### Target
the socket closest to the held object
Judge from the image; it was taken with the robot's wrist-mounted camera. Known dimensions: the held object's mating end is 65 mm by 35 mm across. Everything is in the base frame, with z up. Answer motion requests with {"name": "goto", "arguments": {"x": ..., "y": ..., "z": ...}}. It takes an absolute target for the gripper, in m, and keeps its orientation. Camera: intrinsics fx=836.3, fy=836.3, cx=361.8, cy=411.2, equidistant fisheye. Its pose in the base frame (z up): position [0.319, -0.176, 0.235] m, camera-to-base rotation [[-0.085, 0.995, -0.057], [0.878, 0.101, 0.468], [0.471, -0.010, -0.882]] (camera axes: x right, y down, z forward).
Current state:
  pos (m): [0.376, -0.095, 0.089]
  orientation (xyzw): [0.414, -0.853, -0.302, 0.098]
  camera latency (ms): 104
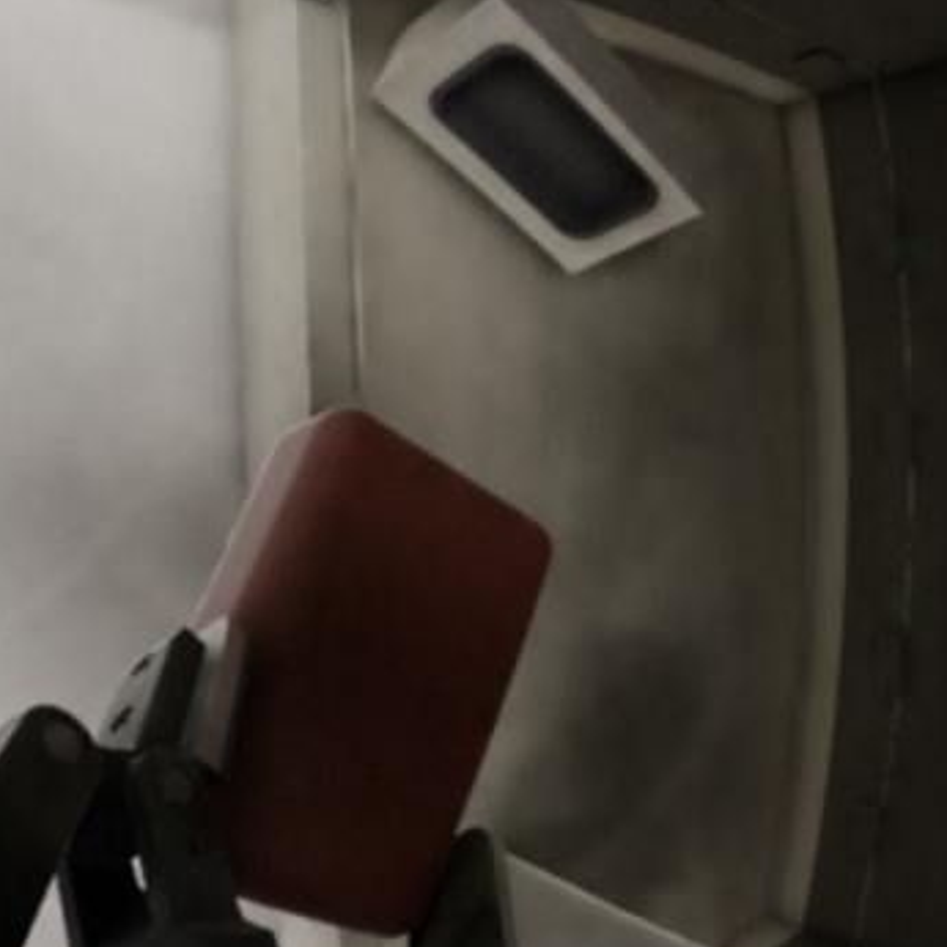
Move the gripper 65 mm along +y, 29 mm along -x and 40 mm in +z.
{"name": "goto", "arguments": {"x": 0.347, "y": -0.030, "z": 0.129}}

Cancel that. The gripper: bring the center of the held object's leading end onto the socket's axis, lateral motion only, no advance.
{"name": "goto", "arguments": {"x": 0.374, "y": -0.094, "z": 0.096}}
